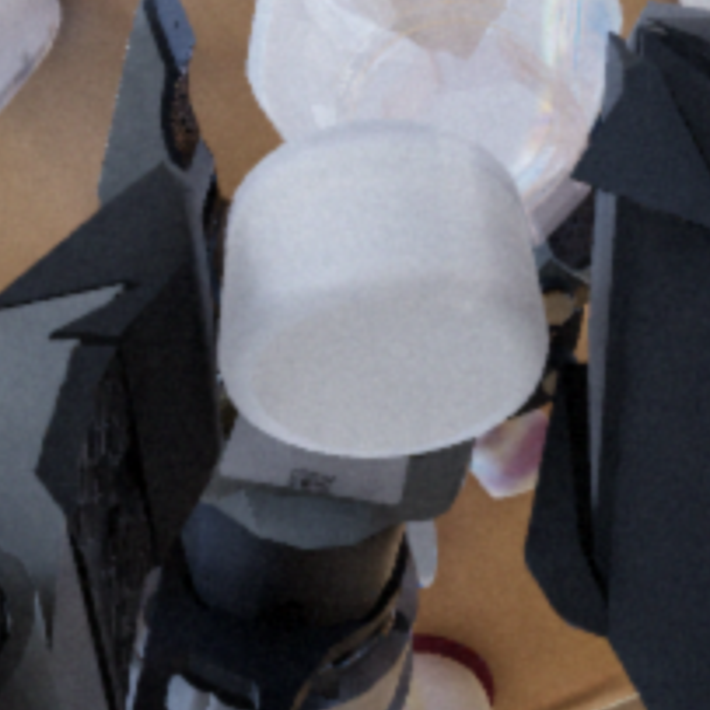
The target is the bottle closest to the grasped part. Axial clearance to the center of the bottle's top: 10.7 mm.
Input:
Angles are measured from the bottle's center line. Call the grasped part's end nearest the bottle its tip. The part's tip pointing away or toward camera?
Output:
toward
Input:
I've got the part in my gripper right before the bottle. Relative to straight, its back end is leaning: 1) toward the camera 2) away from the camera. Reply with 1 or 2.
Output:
2
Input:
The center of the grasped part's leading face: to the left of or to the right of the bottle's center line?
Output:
Left
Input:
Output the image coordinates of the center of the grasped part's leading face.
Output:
(376, 226)
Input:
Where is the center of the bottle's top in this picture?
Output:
(490, 168)
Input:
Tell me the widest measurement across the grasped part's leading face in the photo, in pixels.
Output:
294
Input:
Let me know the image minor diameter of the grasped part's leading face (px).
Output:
199
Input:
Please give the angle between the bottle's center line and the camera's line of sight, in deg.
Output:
29
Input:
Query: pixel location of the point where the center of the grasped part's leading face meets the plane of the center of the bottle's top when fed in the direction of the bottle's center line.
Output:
(373, 176)
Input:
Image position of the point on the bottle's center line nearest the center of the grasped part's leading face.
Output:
(507, 217)
